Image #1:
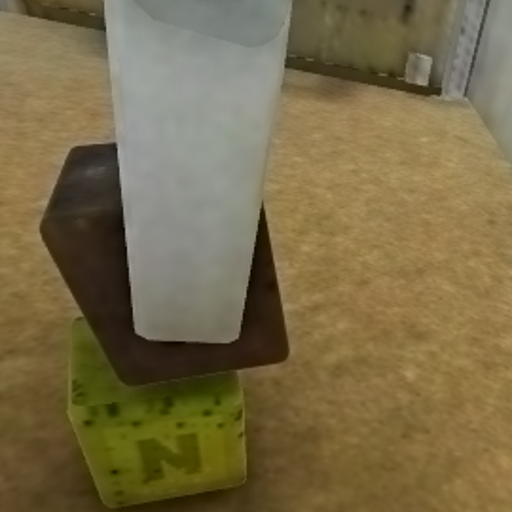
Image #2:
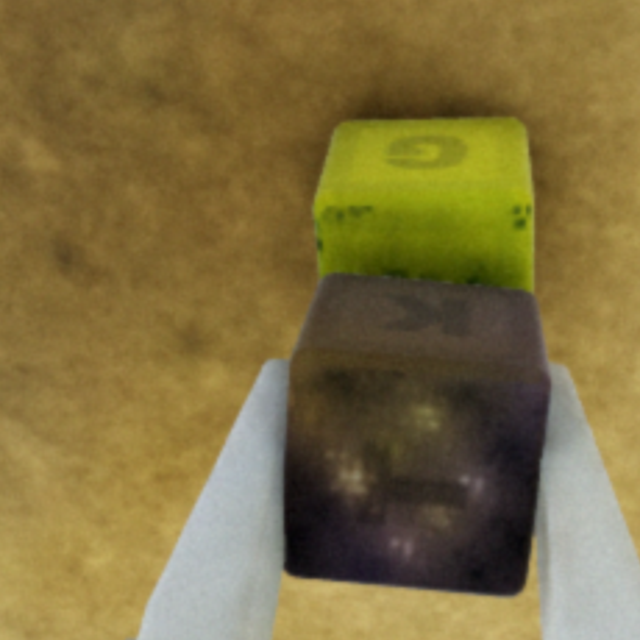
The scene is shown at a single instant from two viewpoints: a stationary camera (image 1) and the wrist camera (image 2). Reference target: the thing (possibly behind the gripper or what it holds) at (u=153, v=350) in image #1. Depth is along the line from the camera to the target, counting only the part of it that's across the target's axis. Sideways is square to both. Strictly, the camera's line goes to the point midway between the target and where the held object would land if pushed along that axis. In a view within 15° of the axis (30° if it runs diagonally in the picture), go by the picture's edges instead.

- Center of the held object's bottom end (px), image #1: [207, 330]
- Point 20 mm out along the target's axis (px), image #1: [138, 273]
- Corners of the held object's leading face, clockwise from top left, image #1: [134, 299], [274, 281], [291, 366], [123, 393]
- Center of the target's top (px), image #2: [425, 295]
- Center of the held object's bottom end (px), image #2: [420, 376]
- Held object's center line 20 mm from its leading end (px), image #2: [415, 430]
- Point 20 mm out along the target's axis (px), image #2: [421, 361]
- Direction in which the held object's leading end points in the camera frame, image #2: [0.04, -0.31, 0.95]
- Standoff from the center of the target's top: 5.4 mm
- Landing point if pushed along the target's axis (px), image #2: [421, 358]
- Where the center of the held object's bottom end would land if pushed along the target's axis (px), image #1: [209, 349]
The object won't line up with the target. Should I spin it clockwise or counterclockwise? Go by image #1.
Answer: Spin it 7° counterclockwise.
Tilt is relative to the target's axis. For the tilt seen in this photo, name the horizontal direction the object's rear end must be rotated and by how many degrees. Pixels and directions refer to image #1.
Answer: Right, 10°
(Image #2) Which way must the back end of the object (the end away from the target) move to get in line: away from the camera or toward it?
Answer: Away from the camera
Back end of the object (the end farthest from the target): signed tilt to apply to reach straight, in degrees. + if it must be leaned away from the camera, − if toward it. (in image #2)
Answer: 10°
